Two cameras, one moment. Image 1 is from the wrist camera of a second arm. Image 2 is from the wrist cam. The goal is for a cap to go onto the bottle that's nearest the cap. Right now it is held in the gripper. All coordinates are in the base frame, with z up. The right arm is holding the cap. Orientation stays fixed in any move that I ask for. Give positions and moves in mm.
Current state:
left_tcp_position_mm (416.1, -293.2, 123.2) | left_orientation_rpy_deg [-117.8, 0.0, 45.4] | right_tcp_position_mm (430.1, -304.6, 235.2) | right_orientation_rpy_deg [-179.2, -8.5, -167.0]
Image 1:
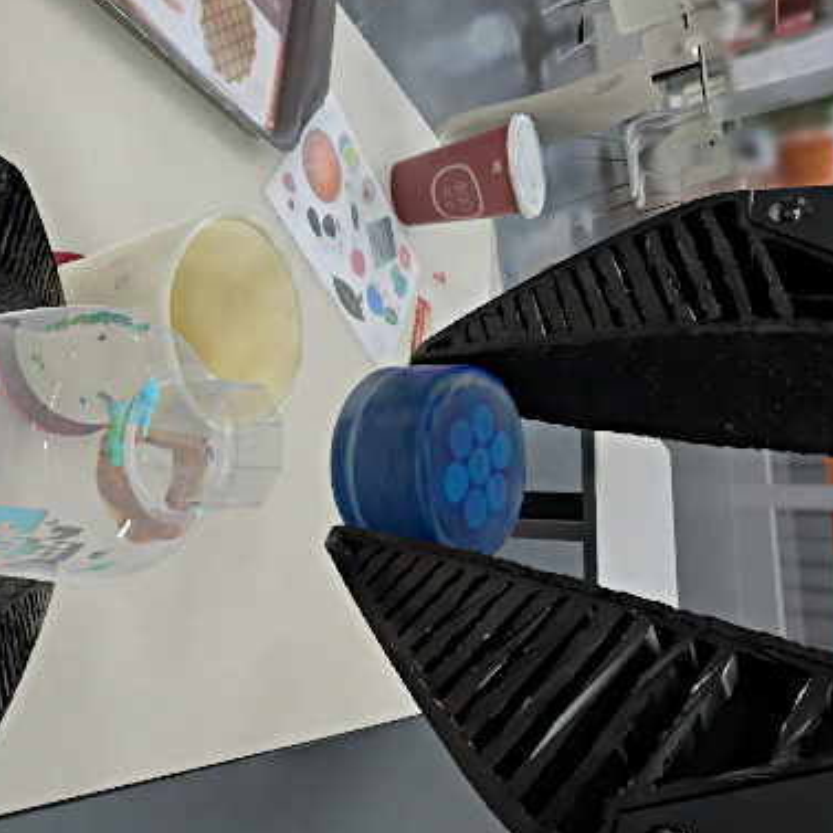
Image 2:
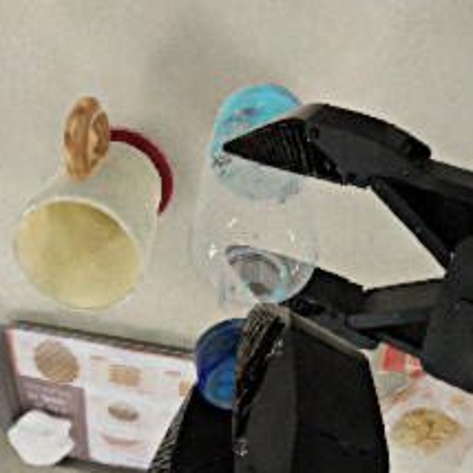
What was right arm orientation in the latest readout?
[-179.2, -8.5, -167.0]

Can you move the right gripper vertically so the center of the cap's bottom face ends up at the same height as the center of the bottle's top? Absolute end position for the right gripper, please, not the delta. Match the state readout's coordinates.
(430.1, -304.6, 206.1)
